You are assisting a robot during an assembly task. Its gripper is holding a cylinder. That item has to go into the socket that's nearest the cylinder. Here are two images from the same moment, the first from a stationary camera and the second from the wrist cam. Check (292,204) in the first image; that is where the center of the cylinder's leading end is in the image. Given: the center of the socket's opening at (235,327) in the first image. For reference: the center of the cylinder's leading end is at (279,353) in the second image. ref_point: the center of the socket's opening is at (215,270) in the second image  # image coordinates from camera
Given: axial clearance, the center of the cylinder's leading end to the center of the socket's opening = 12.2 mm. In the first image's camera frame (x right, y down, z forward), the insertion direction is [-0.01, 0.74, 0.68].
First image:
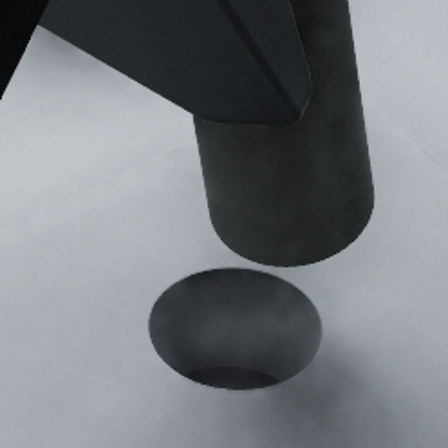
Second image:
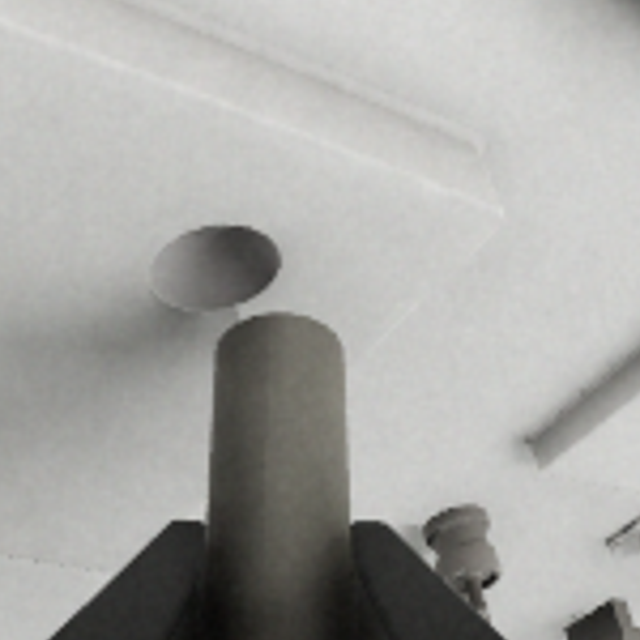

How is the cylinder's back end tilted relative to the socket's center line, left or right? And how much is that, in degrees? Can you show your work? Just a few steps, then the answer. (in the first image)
Leading end at (292,204)
10 mm back along its center line: (282,139)
If it were straight, that would be at (297,128)
The difference has a component of 14.5 px left
At about 10.47 px/mm, that's 14.5 / 10.47 = 1.4 mm
Its back end leans asin(1.4 / 10) = 8° that way, so its leading end points right
Answer: 8 degrees left

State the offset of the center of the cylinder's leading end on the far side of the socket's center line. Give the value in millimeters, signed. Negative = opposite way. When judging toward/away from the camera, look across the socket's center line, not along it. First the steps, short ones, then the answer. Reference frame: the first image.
The first image: leading end at (292,204), socket at (235,327)
The second image: leading end at (279,353), socket at (215,270)
Let g be the gap along the axis, d the offset away from the first image's camera, and s the offset to the right in the first image
s ≈ 4.7 mm
In the first image it looks 12.2 mm out along the axis: 0.72 g + 0.7 d = 12.2
In the second image it looks 5.9 mm across the axis (right is positive): 0.98 d + 0.2 s = 5.9
Solving: g = 12.0 mm, d = 5.1 mm
Answer: +5.1

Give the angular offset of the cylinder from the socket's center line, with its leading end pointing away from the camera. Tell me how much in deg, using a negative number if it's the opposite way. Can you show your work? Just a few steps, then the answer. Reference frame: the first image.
If it were straight, the cylinder would be seen about 47° from end-on
It's seen about 39° from end-on
Its back end leans 47 - 39 = 8° towards the camera, so its leading end points away from the camera
Answer: +8

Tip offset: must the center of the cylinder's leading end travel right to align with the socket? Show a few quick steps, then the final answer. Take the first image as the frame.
Leading end at (292,204), socket at (235,327)
Gap along the axis ≈ 12.2 mm
Pushed straight in, it lands at (285,295)
Its miss has a component of 48.1 px right
Scale that way ≈ 10.22 px/mm
Offset = 48.1 / 10.22 = 4.7 mm
Answer: No

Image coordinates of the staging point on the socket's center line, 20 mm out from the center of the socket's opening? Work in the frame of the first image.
(244,178)

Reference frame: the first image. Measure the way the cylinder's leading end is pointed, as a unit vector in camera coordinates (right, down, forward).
[0.14, 0.63, 0.76]

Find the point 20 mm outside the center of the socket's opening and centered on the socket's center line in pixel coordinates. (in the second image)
(240,398)

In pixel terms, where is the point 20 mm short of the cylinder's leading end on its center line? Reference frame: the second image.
(278,485)

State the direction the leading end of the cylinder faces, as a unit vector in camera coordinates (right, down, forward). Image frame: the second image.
[0.05, -0.68, 0.73]

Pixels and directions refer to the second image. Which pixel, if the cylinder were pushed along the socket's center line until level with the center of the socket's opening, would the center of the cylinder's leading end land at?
(262,279)

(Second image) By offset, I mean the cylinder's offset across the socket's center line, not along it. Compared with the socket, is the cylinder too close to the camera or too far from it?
Too far

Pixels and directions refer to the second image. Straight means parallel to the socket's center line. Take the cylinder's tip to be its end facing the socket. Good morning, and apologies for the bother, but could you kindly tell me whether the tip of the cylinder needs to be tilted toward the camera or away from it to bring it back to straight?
Toward

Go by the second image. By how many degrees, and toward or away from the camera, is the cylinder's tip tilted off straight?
6 degrees, away from the camera.
